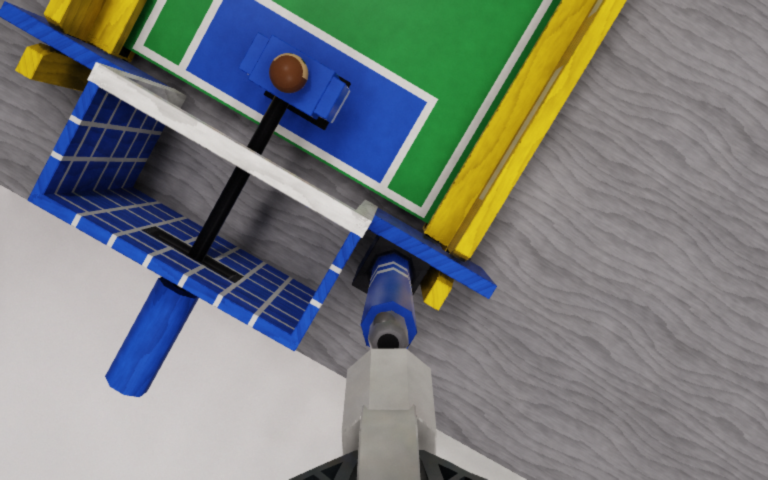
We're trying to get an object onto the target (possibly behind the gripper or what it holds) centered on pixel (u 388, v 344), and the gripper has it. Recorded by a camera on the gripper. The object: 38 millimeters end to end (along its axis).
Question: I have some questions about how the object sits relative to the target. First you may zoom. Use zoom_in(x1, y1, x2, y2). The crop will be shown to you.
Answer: zoom_in(260, 230, 510, 480)
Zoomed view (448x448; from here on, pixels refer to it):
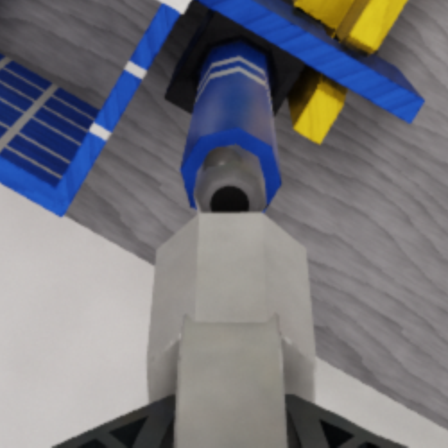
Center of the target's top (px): (229,205)
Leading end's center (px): (231,272)
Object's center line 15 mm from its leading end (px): (231,368)
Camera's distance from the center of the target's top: 14.0 cm
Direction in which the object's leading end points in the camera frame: [0.01, -0.43, 0.90]
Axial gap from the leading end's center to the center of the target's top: 8.8 mm
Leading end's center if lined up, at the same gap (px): (228,226)
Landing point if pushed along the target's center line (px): (232,248)

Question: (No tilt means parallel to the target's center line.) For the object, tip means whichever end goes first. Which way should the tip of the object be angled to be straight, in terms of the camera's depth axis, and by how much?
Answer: Away from the camera, 19°

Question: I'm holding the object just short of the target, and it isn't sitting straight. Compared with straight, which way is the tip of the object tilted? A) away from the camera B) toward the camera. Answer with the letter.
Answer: B

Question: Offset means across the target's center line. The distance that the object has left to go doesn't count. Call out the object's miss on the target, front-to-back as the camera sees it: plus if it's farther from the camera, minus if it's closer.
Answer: +5.1 mm

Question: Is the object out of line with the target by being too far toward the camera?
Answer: No

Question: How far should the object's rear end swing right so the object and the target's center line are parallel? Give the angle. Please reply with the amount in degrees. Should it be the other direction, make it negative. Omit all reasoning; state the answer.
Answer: -1
